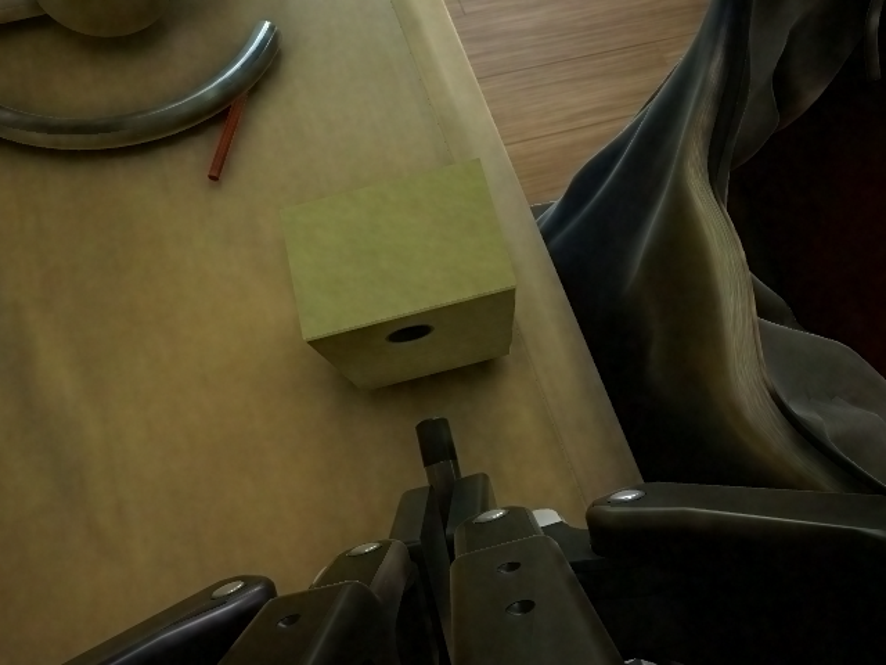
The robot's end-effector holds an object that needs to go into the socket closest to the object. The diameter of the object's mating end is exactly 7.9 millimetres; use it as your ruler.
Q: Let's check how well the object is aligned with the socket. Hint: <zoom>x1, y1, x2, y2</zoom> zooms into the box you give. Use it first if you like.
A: <zoom>240, 270, 520, 550</zoom>
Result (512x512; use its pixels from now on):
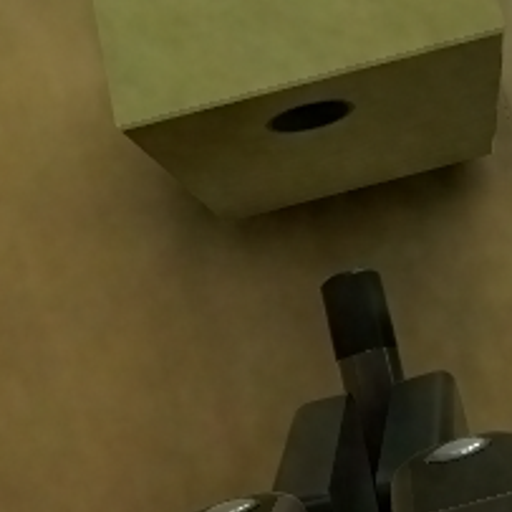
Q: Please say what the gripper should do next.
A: Tilt the object's tail end 2° to the far side, pivoting on its leading end. Then push it straight in.
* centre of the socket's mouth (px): (310, 116)
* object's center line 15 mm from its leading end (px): (376, 393)
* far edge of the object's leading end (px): (349, 280)
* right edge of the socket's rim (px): (350, 107)
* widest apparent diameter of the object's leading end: 63 px
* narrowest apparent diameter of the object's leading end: 12 px
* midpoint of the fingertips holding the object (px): (397, 479)
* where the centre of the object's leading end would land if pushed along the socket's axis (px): (311, 117)
